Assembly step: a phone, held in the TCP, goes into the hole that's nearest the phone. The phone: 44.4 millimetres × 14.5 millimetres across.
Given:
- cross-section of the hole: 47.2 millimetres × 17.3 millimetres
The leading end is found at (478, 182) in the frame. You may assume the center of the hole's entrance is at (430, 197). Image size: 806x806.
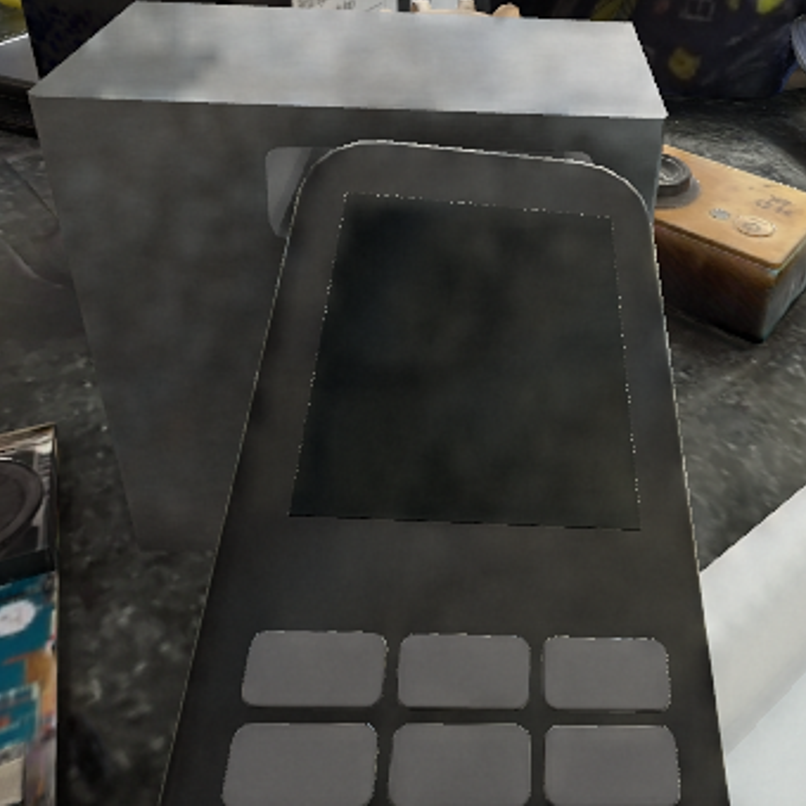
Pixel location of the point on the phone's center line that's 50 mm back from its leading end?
(463, 548)
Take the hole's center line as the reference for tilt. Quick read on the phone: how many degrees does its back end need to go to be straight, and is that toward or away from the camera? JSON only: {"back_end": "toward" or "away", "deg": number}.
{"back_end": "toward", "deg": 16.8}
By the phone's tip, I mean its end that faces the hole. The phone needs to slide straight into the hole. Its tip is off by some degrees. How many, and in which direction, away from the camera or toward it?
16.8 degrees, toward the camera.
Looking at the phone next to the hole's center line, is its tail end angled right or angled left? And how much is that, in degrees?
Right, 1.4°
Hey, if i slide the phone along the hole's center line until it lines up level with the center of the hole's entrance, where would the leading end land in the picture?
(479, 154)
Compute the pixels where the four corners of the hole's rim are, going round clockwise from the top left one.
(261, 141), (594, 152), (585, 252), (272, 245)
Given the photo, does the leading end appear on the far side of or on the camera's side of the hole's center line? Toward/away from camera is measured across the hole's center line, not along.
Camera's side
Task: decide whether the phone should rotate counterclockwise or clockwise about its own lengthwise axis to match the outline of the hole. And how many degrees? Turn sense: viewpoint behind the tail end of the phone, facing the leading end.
Counterclockwise, 6.8°
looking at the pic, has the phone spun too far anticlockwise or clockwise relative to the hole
clockwise
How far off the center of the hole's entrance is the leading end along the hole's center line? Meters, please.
0.008 m
